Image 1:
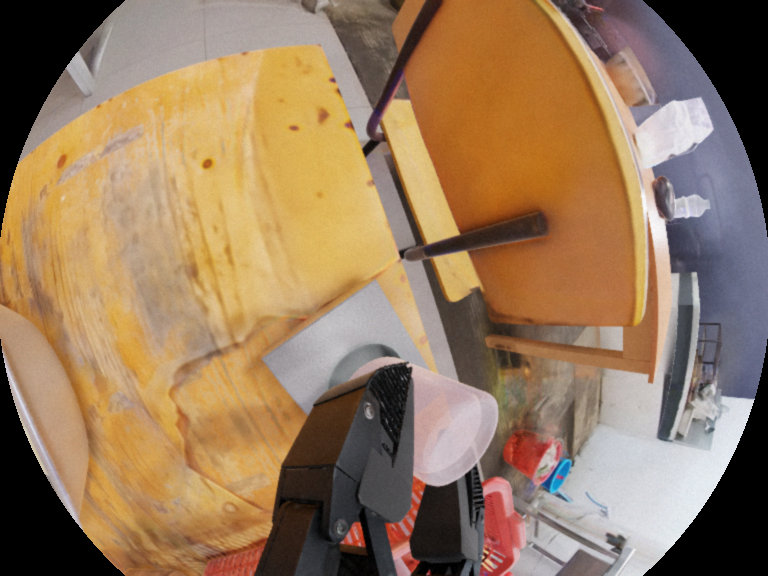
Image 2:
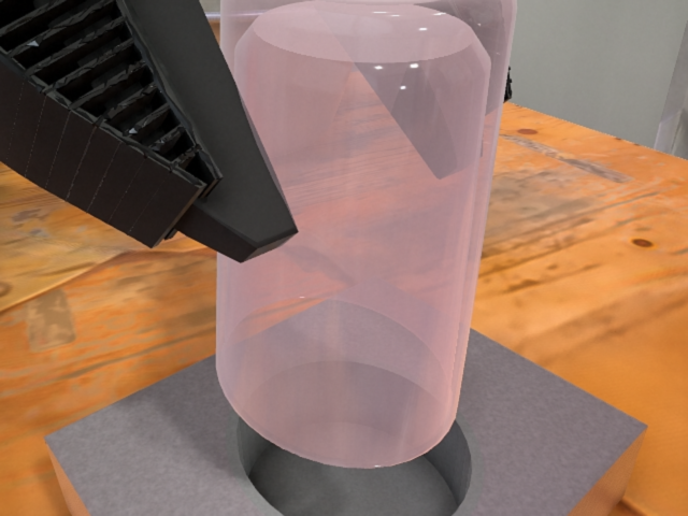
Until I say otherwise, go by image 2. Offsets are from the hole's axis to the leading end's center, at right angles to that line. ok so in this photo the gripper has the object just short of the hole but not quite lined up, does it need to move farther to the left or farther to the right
farther to the right
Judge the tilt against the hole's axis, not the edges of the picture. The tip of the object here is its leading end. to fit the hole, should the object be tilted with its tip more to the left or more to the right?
right
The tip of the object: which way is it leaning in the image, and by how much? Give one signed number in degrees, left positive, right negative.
3°
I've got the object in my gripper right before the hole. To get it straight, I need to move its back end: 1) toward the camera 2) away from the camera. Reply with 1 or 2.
2
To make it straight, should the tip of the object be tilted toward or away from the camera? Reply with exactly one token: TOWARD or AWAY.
TOWARD
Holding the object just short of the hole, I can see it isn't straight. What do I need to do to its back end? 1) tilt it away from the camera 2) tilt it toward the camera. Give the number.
1
